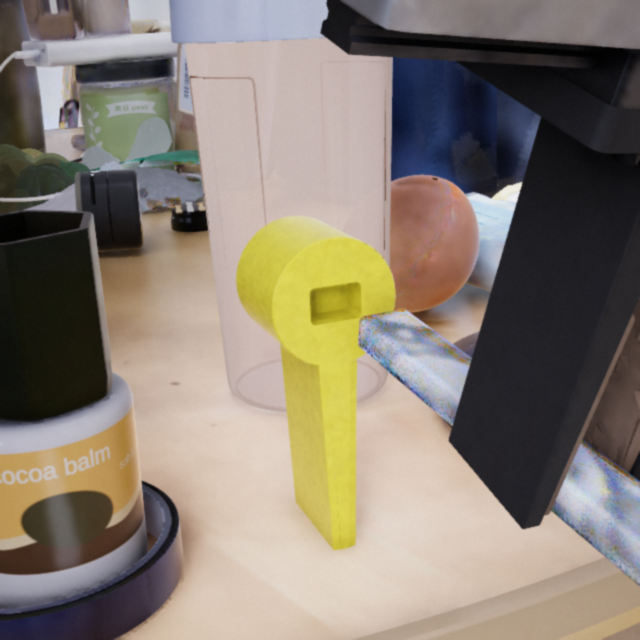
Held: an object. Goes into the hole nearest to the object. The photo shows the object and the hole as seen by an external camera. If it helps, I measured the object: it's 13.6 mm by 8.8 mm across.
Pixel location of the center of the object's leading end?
(380, 326)
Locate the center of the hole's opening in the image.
(336, 303)
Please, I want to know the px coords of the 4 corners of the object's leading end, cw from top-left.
(357, 315), (404, 306), (402, 337), (356, 347)
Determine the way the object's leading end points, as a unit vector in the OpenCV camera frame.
[-0.46, -0.40, 0.79]
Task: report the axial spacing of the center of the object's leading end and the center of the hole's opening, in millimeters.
27.8
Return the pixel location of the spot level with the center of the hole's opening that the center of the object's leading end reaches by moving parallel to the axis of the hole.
(337, 298)
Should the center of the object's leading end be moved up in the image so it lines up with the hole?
no
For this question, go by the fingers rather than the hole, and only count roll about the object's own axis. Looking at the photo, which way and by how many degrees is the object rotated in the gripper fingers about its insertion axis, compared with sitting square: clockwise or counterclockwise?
counterclockwise, 6°
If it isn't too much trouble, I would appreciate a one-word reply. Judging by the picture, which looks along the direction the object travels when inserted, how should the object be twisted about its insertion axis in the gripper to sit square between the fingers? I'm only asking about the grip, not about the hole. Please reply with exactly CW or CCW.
CW
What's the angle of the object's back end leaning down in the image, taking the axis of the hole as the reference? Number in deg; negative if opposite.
8
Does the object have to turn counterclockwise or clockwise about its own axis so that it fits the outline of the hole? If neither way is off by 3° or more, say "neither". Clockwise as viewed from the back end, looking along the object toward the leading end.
neither
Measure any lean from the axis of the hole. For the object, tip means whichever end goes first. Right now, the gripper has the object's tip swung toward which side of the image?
Left
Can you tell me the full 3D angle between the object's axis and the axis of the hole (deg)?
10
